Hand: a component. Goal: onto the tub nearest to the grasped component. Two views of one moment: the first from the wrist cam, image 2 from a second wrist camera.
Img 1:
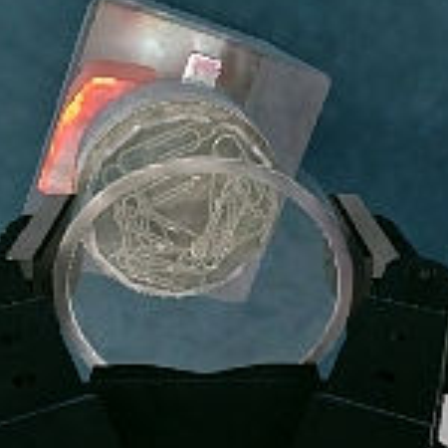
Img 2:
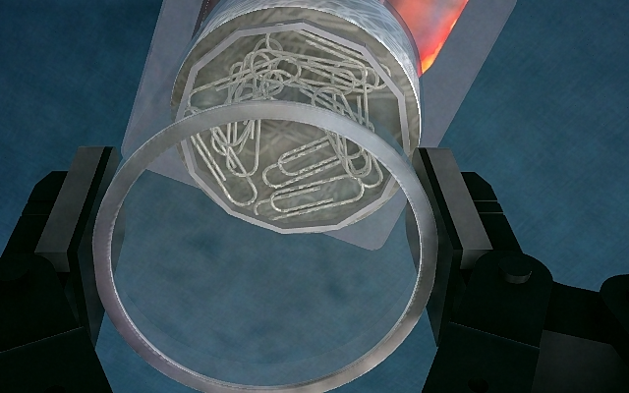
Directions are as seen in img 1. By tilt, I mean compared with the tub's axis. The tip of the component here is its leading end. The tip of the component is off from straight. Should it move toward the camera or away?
away
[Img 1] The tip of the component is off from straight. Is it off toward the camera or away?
toward
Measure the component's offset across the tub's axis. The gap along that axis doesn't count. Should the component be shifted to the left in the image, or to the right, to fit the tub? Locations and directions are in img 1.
It should be shifted to the left.
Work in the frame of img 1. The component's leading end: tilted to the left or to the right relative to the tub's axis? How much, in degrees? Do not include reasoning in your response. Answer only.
10 degrees right
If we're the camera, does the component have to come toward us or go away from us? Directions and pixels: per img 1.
away from us
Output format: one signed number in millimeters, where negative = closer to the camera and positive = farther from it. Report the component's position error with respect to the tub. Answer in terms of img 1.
-2.6
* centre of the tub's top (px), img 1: (183, 208)
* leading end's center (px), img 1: (204, 260)
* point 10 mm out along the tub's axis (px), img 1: (188, 223)
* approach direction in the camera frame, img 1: [-0.19, -0.23, 0.95]
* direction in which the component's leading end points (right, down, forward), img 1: [-0.03, -0.35, 0.94]
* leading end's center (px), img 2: (267, 235)
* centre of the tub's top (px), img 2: (291, 137)
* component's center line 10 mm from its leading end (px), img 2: (267, 261)
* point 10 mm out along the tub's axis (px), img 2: (286, 157)
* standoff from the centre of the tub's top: 35.7 mm
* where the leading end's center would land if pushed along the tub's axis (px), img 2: (290, 147)
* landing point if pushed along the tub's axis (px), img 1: (184, 199)
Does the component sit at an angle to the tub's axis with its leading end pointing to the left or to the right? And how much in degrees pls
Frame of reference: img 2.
7 degrees left
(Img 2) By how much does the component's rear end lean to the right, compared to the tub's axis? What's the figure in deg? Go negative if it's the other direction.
7
